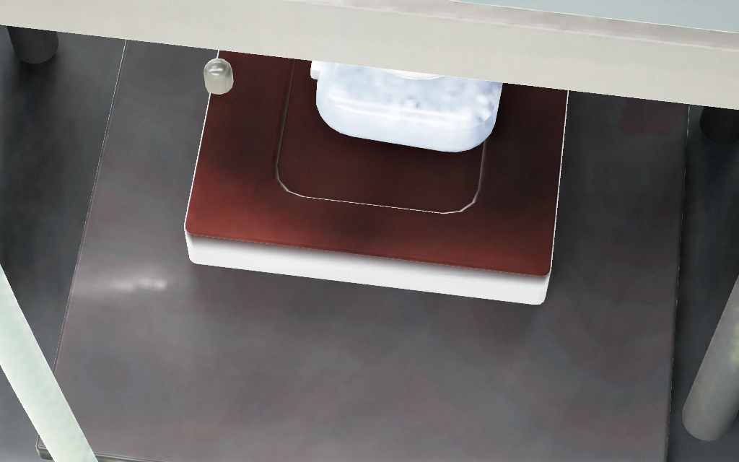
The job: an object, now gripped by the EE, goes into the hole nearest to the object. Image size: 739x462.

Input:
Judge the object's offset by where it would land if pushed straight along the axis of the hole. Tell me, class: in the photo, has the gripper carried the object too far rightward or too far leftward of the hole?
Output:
It has carried it too far rightward.
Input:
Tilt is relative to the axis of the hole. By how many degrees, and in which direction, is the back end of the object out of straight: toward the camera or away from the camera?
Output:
14°, away from the camera
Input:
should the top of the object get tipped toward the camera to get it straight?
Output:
yes
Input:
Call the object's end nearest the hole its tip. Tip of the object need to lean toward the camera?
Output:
No
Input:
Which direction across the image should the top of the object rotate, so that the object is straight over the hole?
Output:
Left
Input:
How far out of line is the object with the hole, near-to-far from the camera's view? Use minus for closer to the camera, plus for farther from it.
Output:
+2.4 mm
